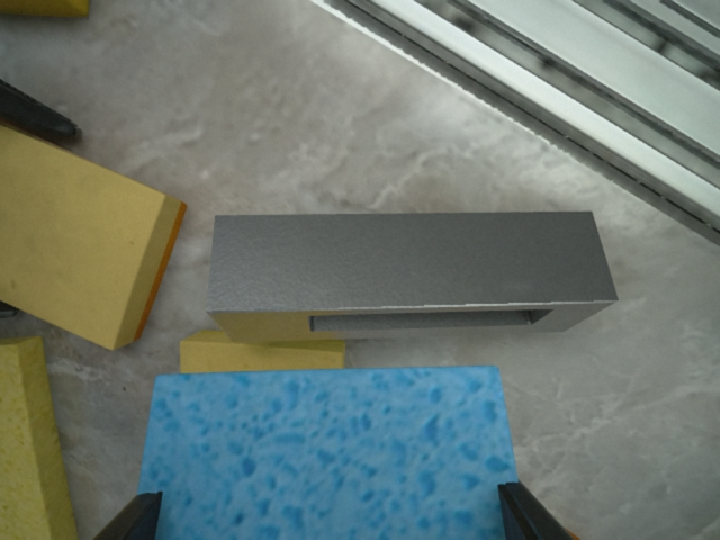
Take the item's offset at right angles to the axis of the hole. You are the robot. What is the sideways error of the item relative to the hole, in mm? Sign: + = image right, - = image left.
-28 mm

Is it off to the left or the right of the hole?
left

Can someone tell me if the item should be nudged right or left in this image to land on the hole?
It should be nudged right.

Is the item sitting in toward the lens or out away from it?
in
